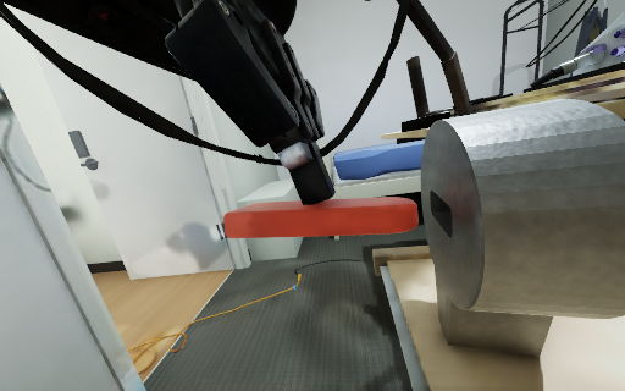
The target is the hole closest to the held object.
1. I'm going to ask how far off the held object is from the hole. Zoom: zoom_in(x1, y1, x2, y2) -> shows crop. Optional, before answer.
zoom_in(190, 20, 520, 350)
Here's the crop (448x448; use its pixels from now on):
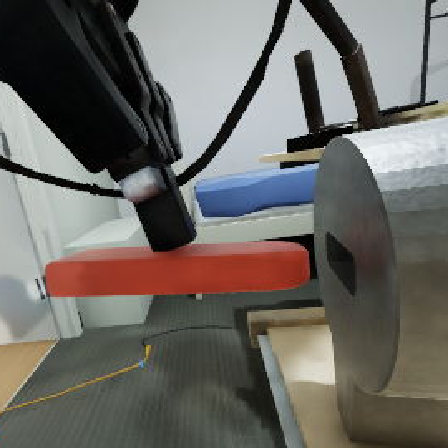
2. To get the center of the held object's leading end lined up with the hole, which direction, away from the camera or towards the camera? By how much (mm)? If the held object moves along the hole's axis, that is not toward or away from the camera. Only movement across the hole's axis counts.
Hard to tell from this view: probably between 4 mm towards and 7 mm away. A closer look or another angle would help.
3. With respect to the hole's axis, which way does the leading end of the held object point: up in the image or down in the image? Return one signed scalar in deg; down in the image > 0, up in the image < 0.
1.2
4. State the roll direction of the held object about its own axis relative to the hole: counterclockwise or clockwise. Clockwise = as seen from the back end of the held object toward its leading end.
counterclockwise
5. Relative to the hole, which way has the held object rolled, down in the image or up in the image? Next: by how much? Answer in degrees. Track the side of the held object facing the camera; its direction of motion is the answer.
7.8 deg up
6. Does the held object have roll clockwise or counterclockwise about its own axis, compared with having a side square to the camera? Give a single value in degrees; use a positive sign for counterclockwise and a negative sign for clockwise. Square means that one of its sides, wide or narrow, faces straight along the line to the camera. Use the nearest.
-12.7
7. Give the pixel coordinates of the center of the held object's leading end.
(307, 261)
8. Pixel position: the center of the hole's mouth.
(338, 259)
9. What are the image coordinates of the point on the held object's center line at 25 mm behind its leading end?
(246, 264)
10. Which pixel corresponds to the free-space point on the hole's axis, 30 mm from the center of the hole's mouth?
(264, 264)
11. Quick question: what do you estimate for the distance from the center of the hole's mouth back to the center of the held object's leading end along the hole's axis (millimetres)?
13
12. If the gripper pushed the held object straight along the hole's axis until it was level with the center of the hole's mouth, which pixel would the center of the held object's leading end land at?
(341, 259)
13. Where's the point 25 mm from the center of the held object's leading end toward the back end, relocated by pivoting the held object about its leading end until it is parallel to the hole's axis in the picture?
(247, 265)
